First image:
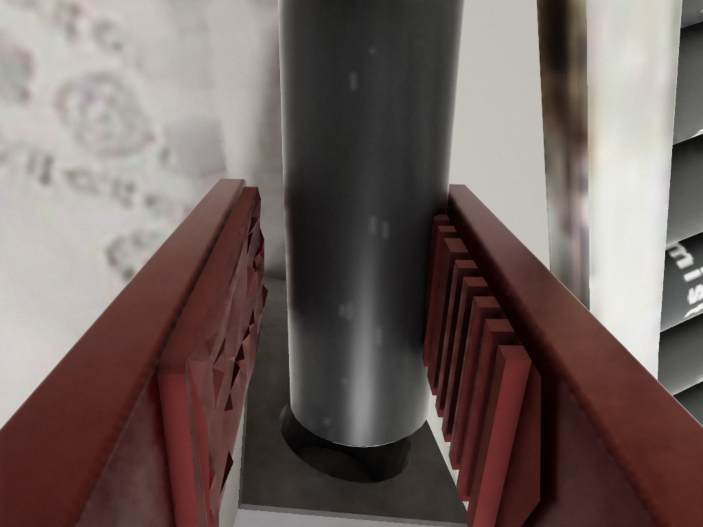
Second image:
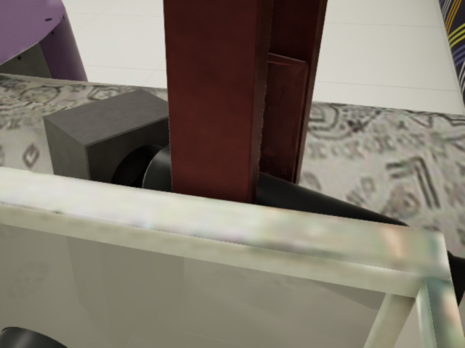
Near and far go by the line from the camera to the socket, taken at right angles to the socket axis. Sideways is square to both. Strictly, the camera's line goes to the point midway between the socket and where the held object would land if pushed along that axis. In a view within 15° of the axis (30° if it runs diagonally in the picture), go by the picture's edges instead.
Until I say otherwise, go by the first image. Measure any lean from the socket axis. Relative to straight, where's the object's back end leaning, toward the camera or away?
It's leaning toward the camera.
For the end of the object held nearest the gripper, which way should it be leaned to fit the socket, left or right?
right
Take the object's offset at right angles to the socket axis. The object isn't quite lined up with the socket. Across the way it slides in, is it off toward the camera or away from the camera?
toward
